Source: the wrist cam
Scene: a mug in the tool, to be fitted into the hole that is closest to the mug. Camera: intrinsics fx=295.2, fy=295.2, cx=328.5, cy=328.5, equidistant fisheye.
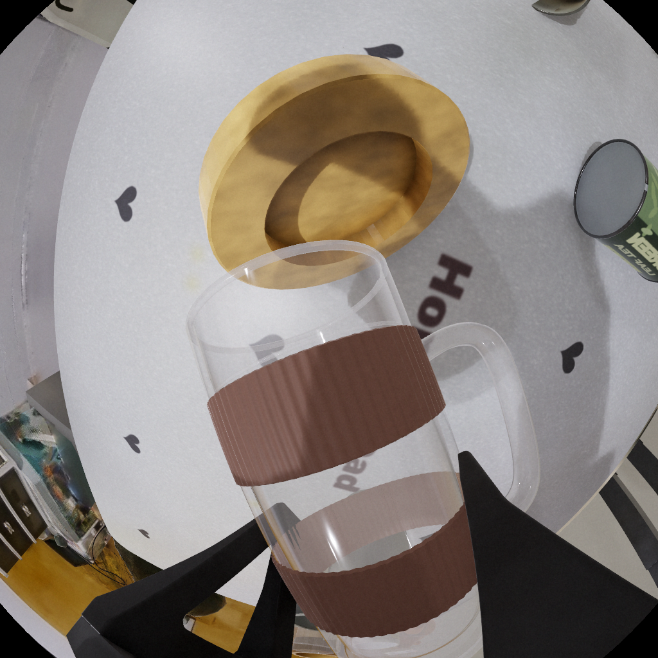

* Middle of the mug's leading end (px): [289, 306]
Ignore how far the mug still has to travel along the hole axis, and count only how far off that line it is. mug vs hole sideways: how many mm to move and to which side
38 mm, right
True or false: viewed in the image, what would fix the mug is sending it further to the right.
True
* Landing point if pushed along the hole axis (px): [265, 248]
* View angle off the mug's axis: 66.9°
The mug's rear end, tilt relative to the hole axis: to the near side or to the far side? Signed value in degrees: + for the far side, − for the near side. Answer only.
0.6
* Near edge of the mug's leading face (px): [238, 263]
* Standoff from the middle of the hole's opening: 27 mm
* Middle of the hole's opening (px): [354, 209]
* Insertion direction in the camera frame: [-0.40, -0.87, 0.30]
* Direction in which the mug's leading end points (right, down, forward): [-0.35, -0.89, 0.28]
